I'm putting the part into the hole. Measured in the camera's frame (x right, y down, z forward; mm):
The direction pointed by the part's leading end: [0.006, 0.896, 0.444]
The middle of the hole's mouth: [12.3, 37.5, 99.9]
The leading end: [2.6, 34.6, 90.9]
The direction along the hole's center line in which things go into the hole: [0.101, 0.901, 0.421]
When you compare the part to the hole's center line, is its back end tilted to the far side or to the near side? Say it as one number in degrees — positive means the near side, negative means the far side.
+1
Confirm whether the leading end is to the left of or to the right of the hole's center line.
left
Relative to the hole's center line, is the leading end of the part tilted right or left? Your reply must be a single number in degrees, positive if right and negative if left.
-5
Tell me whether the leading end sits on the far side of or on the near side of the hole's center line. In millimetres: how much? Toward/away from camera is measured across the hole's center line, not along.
7.0 mm to the near side
